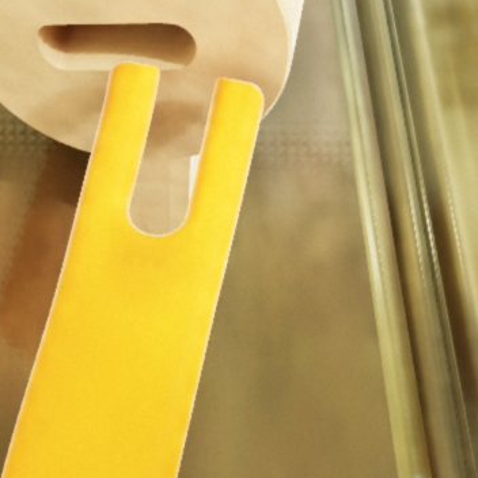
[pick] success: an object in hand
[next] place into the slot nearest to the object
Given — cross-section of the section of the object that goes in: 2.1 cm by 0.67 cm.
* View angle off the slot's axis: 46°
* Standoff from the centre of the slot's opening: 2.7 mm

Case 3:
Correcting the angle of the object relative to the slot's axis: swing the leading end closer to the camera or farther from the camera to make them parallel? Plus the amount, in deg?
Farther, 7°

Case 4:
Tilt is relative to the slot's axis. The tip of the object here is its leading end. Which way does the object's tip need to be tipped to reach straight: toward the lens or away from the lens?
Away from the lens, by 7°.

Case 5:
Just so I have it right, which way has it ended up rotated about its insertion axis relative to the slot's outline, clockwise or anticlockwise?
Clockwise

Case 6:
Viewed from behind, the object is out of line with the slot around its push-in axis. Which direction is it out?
Clockwise
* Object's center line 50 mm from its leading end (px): (104, 425)
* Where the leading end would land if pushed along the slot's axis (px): (192, 63)
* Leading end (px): (189, 77)
